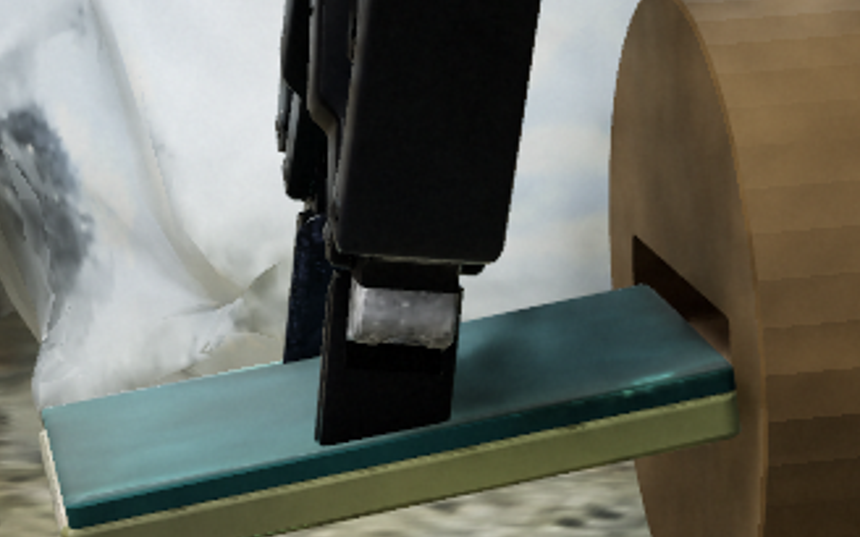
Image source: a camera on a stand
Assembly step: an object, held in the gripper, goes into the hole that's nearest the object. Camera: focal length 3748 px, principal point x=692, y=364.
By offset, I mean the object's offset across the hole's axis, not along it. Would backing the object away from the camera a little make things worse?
No
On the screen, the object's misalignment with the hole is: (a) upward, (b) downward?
(b) downward
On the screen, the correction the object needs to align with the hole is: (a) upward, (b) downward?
(a) upward
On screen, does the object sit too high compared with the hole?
No
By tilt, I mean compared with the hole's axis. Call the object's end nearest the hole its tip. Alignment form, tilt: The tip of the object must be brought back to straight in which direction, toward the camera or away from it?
The tip must be brought back 2° away from the camera.
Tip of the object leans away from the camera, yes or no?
No
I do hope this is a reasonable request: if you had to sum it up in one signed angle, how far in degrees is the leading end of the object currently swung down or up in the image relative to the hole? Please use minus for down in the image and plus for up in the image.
+7°
